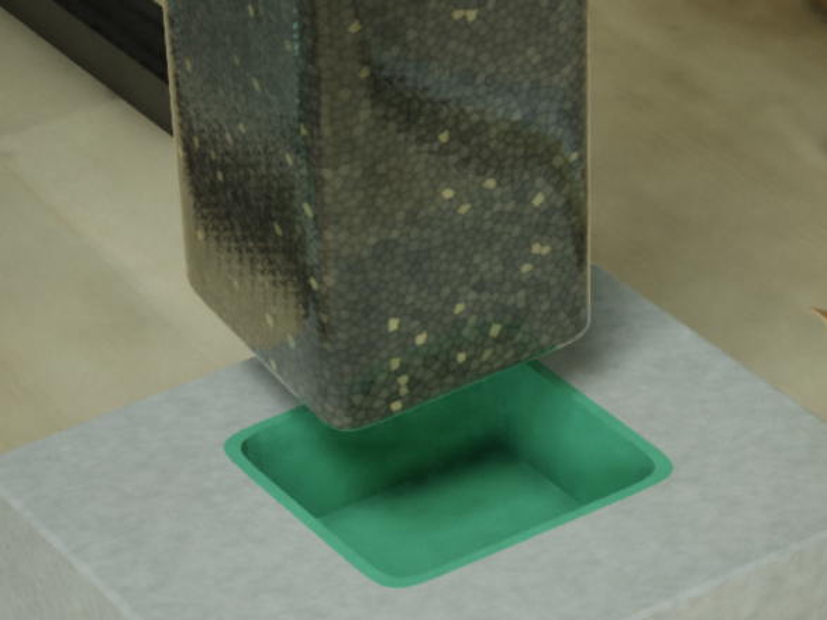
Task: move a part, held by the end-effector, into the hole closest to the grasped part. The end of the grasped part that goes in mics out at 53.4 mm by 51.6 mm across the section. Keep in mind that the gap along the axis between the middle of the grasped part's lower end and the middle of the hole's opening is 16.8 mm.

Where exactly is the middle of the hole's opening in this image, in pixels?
(445,456)

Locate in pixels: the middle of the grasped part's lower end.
(386,310)

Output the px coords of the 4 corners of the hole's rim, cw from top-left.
(226,443), (491,338), (669,470), (394,586)

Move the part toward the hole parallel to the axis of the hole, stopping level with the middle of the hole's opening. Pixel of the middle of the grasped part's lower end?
(396,396)

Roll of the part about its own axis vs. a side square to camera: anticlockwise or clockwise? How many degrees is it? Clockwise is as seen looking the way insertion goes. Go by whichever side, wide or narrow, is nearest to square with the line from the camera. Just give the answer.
30° anticlockwise

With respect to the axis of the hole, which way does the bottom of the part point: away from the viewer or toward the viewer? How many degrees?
7° away

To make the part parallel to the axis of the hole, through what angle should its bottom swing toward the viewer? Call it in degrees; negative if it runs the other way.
7

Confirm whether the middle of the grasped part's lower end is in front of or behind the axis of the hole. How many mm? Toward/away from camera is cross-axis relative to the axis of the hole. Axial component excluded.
20.6 mm behind

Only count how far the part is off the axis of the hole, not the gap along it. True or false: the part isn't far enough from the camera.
False

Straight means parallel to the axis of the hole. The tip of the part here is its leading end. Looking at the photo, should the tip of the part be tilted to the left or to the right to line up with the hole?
To the right.

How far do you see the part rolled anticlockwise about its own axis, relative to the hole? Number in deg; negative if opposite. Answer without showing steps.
0
